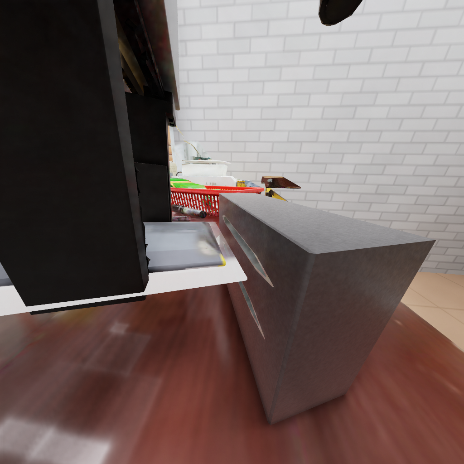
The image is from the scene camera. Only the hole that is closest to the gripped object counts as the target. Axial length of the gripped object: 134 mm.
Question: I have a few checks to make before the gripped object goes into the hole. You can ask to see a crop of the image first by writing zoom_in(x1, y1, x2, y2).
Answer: zoom_in(110, 180, 310, 380)
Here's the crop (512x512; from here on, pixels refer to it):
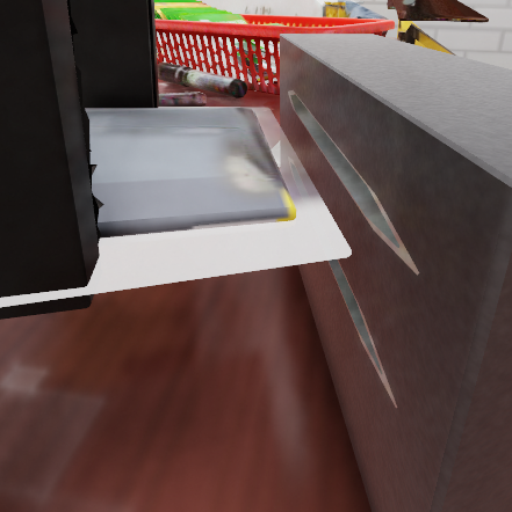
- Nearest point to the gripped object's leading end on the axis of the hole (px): (300, 140)
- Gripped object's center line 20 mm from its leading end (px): (217, 156)
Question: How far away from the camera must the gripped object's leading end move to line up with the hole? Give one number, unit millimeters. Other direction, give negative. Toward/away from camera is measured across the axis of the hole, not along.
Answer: -5.3
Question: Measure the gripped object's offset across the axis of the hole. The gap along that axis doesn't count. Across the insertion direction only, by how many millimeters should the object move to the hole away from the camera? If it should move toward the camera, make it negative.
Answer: -5.3 mm
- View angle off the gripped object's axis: 75.8°
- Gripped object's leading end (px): (297, 151)
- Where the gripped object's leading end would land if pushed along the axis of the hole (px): (317, 149)
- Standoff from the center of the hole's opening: 5.4 mm
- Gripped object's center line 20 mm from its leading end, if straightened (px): (217, 157)
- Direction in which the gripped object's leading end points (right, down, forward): [0.96, -0.04, 0.29]
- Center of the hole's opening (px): (321, 139)
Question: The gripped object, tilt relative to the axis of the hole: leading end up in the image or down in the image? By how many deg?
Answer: Down, 0.9°
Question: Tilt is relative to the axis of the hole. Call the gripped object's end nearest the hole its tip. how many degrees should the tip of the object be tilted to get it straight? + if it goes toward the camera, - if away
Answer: +3.3°
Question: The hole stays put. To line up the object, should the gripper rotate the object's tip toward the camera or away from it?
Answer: Rotate the tip 3.3° toward the camera.
